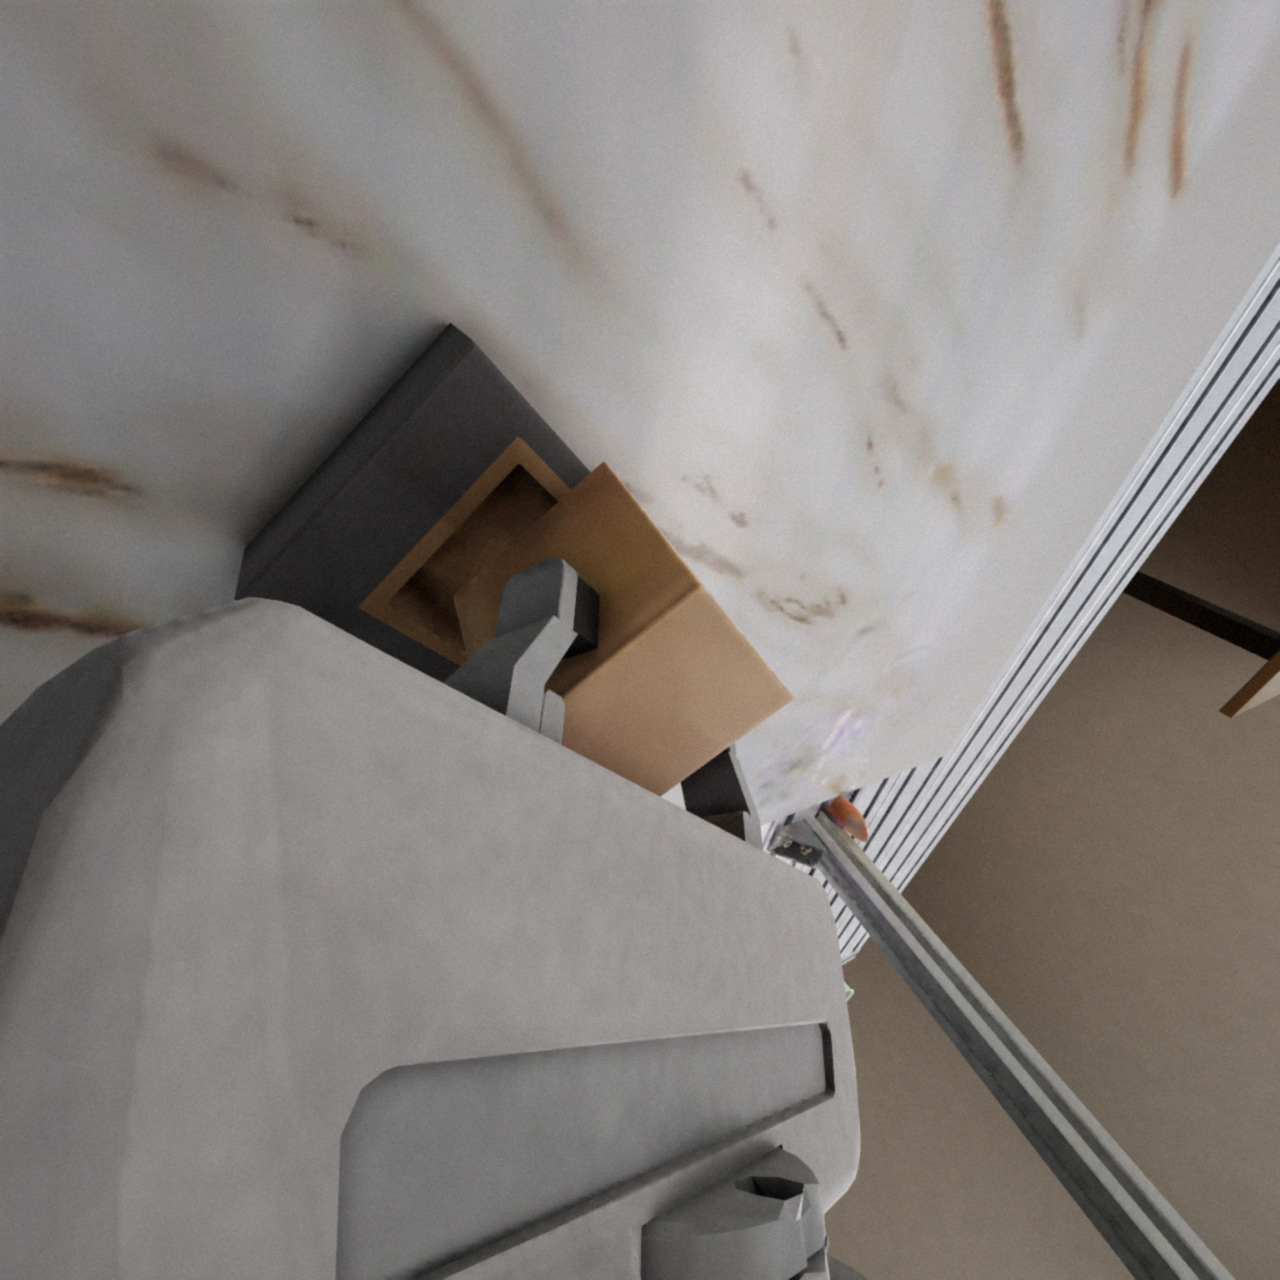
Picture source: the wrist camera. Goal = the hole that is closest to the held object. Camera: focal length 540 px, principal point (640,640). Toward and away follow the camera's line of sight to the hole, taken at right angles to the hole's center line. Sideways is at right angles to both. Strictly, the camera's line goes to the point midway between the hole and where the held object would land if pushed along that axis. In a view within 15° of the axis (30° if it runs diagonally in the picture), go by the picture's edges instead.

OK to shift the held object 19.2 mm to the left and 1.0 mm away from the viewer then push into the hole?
No. Tilt the held object's rear end 5 deg to the right and 2 deg toward the viewer, pivoting on its leading end. Then make that move, and slide it straight in.
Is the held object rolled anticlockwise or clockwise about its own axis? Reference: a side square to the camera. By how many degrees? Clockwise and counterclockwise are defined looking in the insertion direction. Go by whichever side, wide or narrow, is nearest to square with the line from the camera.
16 deg anticlockwise
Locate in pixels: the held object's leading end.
(587,587)
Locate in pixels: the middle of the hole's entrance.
(520,589)
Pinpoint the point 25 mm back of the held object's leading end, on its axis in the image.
(611,635)
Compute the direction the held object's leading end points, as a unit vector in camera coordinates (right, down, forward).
[-0.36, -0.63, 0.69]
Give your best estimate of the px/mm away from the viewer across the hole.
2.4
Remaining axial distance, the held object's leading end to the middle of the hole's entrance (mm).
20.9 mm
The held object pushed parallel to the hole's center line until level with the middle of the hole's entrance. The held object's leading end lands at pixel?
(565,558)
